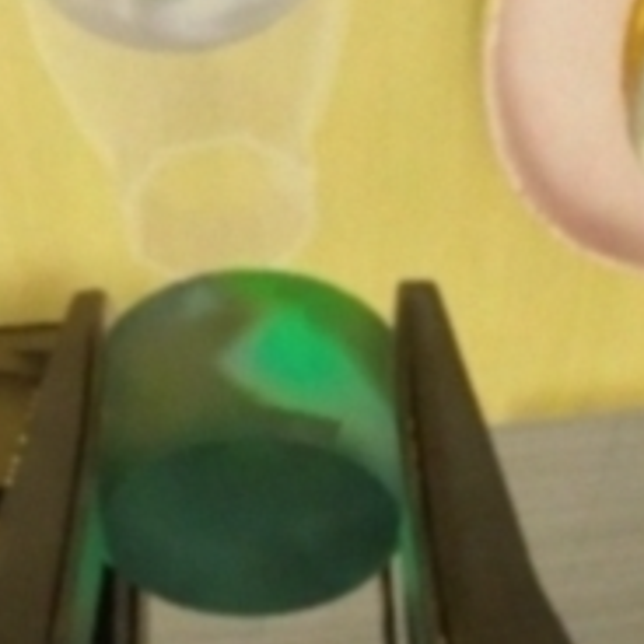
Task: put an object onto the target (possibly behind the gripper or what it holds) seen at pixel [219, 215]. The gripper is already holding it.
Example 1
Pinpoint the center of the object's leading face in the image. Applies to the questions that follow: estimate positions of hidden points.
(249, 388)
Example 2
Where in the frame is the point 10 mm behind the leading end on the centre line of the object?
(250, 464)
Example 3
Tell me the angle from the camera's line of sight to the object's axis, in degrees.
46.1
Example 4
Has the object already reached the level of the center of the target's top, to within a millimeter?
No
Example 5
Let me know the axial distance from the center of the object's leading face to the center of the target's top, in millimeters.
32.5
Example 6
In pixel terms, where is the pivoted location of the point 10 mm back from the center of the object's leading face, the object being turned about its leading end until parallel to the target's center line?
(259, 464)
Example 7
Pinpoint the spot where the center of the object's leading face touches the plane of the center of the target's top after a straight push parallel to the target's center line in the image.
(222, 192)
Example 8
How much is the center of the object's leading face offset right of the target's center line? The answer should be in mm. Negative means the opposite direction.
0.7
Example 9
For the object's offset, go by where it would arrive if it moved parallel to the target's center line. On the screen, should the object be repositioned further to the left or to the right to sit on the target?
It should be repositioned further to the left.
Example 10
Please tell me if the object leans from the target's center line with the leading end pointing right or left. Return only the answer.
Right
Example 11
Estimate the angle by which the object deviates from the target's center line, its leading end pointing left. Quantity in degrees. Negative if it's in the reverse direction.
-5.0
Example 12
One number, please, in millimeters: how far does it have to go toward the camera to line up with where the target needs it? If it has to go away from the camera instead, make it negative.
-3.5 mm
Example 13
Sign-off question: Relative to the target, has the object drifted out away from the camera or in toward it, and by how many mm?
In toward the camera, 3.5 mm
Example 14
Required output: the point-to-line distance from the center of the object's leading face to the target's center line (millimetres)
3.6
